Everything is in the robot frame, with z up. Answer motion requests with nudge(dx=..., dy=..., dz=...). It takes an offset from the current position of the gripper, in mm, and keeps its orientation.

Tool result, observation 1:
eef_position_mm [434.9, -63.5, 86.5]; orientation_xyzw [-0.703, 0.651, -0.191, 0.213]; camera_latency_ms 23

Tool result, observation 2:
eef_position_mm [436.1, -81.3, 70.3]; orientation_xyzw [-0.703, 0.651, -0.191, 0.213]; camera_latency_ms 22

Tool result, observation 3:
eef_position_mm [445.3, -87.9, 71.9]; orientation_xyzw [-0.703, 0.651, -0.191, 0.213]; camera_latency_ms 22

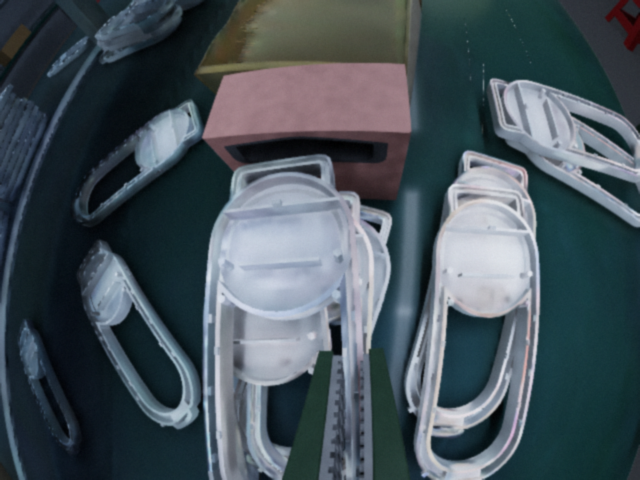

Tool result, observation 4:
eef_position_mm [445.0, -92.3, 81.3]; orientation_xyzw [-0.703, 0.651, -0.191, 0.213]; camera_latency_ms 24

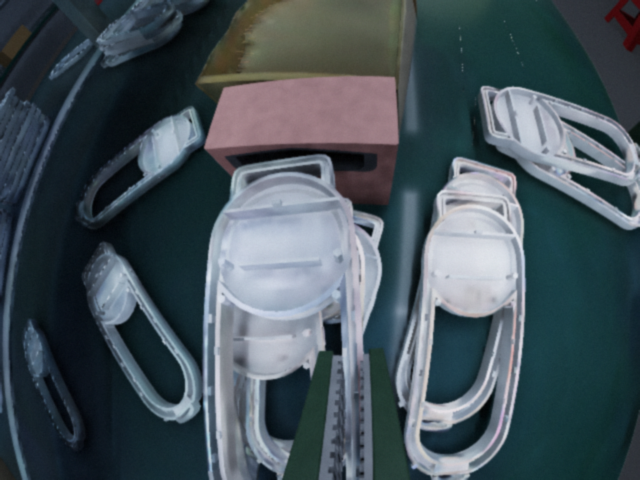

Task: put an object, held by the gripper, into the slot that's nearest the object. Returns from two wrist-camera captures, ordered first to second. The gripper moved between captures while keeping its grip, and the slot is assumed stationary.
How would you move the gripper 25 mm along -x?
nudge(dx=-25.0, dy=0.0, dz=0.0)
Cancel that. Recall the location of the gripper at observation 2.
[436.1, -81.3, 70.3]
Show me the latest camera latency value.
24 ms
